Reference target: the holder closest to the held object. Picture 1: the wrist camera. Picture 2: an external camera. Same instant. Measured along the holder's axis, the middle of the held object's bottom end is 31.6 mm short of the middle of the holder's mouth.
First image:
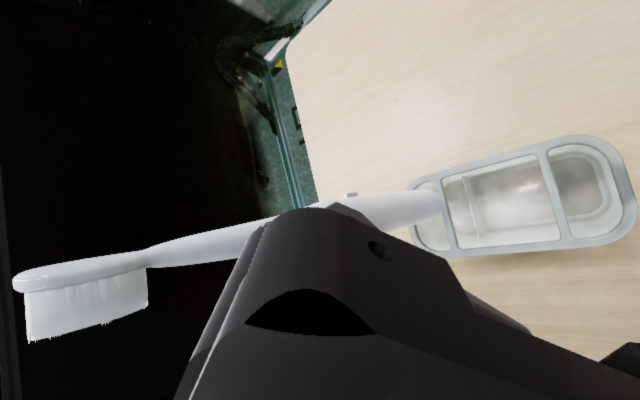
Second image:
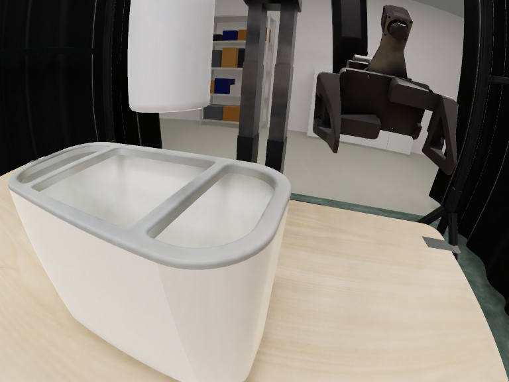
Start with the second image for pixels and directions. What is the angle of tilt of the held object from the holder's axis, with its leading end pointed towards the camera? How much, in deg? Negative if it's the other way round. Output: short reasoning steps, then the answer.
If it were straight, the held object would be seen about 83° from end-on
It's seen about 83° from end-on
Its back end leans 83 - 83 = 0°
=> 0
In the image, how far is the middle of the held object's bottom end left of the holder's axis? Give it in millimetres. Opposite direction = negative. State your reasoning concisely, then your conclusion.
Leading end at (169, 107), holder at (229, 195)
Gap along the axis ≈ 31.6 mm
Pushed straight in, it lands at (173, 200)
Its miss has a component of 56.6 px left
Scale that way ≈ 2.82 px/mm
Offset = 56.6 / 2.82 = 20.1 mm
=> 20.1
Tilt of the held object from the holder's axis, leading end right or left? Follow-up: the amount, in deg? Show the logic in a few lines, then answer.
Leading end at (169, 107)
20 mm back along its center line: (170, 42)
If it were straight, that would be at (171, 42)
The difference has a component of 0.7 px left
At about 3.36 px/mm, that's 0.7 / 3.36 = 0.2 mm
Its back end leans asin(0.2 / 20) = 1° that way, so its leading end points right
=> right, 1°
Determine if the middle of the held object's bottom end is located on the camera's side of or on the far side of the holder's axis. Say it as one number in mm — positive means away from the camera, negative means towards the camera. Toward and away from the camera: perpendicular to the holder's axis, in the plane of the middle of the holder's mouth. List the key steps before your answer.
The second image: leading end at (169, 107), holder at (229, 195)
The first image: leading end at (427, 204), holder at (426, 217)
Let g be the gap along the axis, d the offset away from the second image's camera, and s the offset to the right in the second image
s ≈ -20.0 mm
In the second image it looks 25.6 mm out along the axis: 0.89 g + 0.45 d + 0.06 s = 25.6
In the first image it looks -10.3 mm across the axis (down is positive): 0.93 d + 0.37 s = -10.3
Solving: g = 31.7 mm, d = -3.1 mm
=> -3.1
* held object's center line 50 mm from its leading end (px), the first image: (399, 209)
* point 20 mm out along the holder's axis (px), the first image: (418, 220)
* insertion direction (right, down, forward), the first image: [0.67, -0.07, 0.74]
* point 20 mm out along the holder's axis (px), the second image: (231, 141)
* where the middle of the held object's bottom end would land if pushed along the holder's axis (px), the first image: (440, 201)
